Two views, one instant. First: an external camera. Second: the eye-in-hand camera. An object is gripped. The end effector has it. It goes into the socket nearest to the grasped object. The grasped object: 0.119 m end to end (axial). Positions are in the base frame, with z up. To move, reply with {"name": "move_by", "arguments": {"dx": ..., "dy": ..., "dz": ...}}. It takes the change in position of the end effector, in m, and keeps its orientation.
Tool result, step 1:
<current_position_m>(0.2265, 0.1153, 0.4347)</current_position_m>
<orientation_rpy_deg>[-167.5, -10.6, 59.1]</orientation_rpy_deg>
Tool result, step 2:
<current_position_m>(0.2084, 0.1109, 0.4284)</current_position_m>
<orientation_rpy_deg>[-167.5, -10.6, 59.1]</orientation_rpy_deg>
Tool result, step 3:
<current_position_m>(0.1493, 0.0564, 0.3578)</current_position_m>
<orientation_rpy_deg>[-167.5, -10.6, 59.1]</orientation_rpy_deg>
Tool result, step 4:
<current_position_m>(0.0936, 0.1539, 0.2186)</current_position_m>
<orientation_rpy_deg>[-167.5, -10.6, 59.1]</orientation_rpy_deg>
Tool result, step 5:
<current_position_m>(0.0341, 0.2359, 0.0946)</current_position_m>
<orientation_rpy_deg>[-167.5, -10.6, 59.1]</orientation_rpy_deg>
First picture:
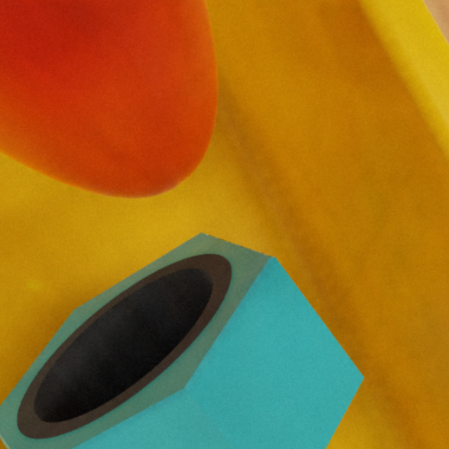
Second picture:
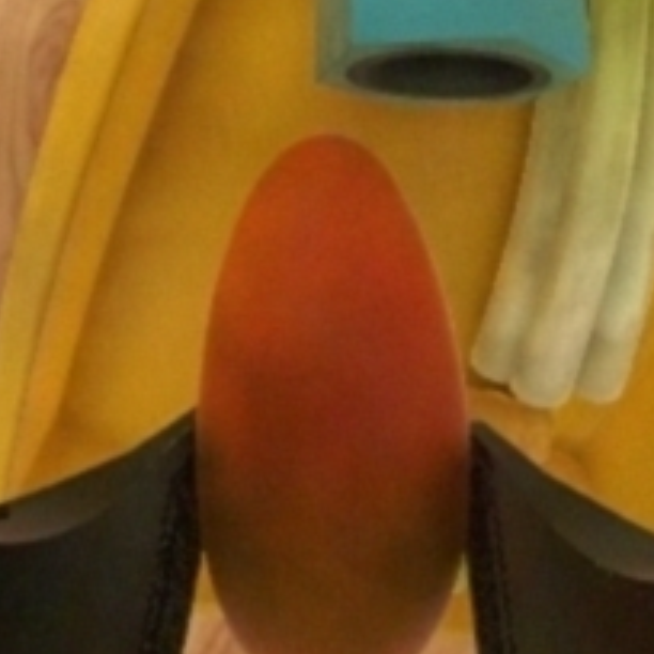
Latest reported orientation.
[-167.5, -10.6, 59.1]
